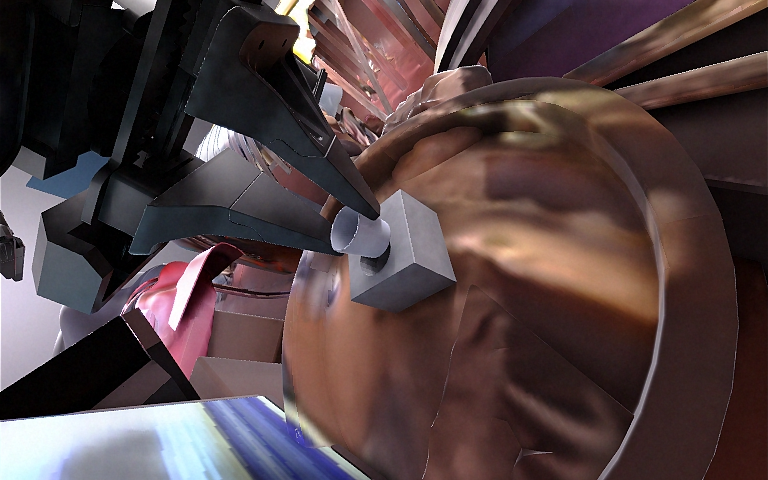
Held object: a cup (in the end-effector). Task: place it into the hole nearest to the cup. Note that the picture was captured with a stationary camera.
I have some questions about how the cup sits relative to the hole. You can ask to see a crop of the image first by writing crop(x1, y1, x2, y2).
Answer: crop(340, 190, 450, 300)
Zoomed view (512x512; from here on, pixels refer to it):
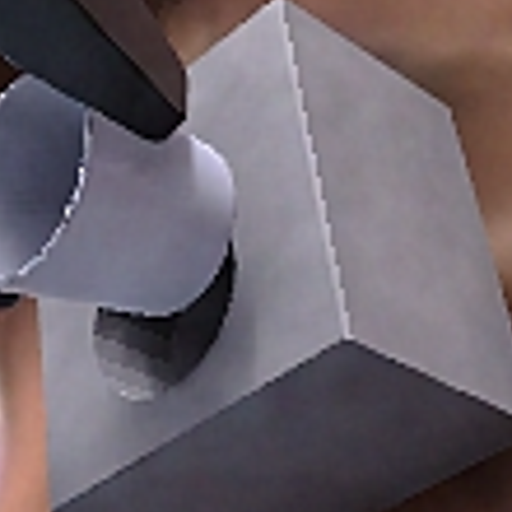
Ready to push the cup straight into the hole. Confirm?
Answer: Not yet. Tilt the cup's tail end 5 deg toward the top of the picture, pivoting on its leading end. Shift the cup 7.2 mm toward the bottom of the picture and 4.4 mm away from the viewer. Then push it straight in.
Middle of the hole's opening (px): [161, 298]
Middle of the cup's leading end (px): [177, 230]
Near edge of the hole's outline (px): [221, 328]
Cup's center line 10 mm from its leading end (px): [99, 202]
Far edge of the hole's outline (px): [108, 272]
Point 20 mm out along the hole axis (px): [11, 233]
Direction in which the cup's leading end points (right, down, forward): [0.74, 0.26, 0.61]
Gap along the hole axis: 5.2 mm
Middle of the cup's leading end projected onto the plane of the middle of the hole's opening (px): [213, 247]
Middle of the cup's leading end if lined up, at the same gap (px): [125, 283]
